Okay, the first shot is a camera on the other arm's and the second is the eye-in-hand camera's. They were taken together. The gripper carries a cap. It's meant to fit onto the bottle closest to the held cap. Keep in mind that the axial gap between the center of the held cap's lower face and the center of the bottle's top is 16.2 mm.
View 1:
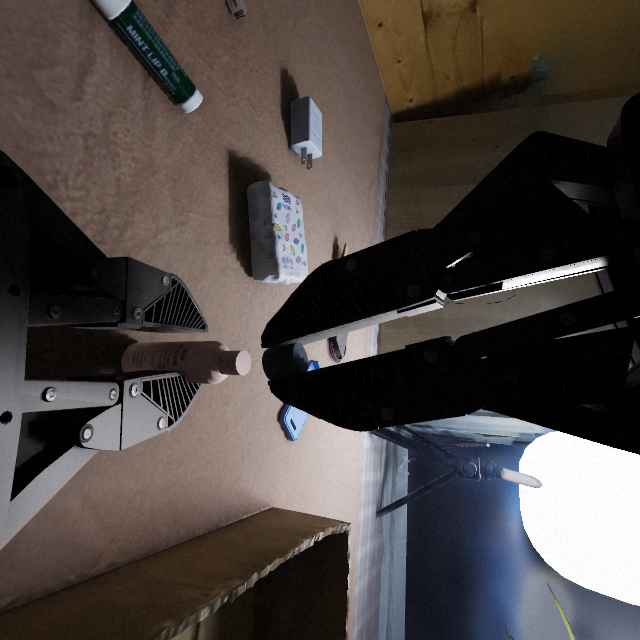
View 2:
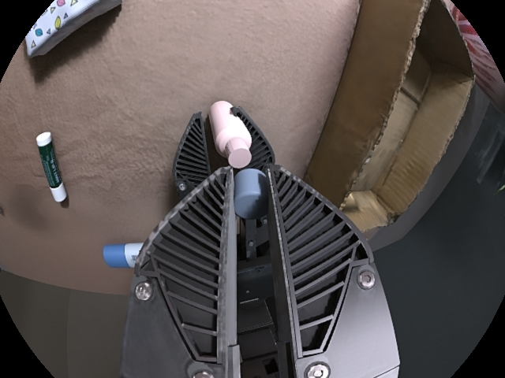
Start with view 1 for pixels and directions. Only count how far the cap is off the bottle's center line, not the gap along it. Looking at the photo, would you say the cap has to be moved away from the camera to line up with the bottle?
Yes
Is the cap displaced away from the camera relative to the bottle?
No
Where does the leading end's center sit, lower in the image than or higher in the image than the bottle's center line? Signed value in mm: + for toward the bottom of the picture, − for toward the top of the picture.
+1.0
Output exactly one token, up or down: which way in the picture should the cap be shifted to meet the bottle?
up
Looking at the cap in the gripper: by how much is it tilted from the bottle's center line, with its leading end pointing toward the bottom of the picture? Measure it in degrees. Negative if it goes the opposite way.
+13
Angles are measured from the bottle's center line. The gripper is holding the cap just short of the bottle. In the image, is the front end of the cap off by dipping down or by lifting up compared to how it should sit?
down
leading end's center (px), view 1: (271, 365)
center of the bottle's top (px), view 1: (243, 362)
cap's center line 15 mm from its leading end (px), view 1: (300, 357)
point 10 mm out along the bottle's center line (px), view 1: (261, 363)
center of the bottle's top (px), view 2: (240, 158)
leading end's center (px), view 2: (250, 182)
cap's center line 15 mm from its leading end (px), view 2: (251, 207)
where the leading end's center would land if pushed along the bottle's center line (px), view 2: (241, 161)
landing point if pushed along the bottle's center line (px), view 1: (241, 364)
